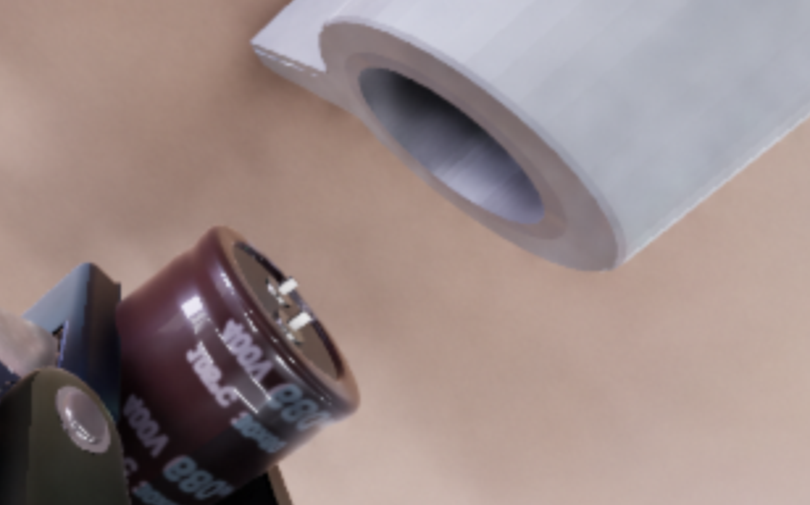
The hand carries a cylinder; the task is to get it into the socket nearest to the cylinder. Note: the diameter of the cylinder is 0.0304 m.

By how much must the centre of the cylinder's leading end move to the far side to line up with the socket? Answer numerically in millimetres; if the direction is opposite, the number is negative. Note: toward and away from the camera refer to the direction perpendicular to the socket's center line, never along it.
7.1

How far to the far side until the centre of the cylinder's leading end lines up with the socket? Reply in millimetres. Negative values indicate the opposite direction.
7.1

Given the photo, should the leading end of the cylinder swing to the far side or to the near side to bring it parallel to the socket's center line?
far side

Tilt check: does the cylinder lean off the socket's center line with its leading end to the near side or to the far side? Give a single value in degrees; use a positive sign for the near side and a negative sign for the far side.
7

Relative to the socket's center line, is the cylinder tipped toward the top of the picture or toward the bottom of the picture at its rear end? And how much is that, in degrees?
4 degrees up

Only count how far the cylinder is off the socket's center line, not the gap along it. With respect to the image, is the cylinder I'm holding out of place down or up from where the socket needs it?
down

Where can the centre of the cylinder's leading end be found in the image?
(301, 295)

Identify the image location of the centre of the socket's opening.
(440, 144)

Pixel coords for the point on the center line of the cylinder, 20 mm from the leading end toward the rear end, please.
(194, 374)

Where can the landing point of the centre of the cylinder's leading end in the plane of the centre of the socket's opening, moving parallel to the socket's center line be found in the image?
(470, 148)

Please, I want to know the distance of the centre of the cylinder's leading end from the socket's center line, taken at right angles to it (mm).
7.7
